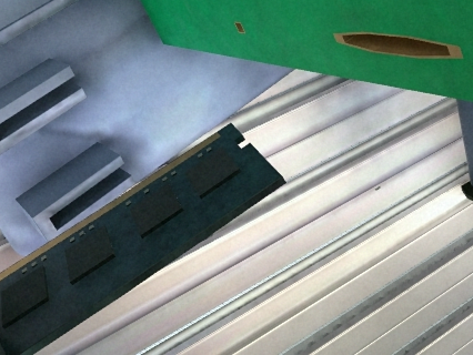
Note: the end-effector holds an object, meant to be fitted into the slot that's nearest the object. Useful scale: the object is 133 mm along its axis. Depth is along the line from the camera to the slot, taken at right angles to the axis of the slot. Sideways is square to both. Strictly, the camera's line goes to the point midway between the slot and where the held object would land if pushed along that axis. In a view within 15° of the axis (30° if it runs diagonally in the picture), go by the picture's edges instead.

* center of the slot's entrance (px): [391, 44]
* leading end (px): [256, 149]
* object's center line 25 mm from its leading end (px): [149, 219]
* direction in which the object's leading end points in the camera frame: [0.83, -0.54, 0.11]
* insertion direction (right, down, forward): [0.76, -0.54, 0.36]
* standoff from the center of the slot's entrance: 38 mm
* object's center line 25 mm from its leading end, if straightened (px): [156, 225]
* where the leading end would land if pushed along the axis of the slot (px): [386, 49]
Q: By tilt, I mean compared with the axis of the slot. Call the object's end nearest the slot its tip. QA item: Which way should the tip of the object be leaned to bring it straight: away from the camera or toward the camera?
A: The tip should be leaned 14° away from the camera.
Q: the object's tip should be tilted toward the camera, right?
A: no
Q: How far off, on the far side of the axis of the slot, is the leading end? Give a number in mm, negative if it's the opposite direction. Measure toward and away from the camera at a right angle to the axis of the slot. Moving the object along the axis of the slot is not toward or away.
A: +3
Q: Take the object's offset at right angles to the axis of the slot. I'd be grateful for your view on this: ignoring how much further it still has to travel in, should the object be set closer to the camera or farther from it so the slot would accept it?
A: closer
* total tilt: 15°
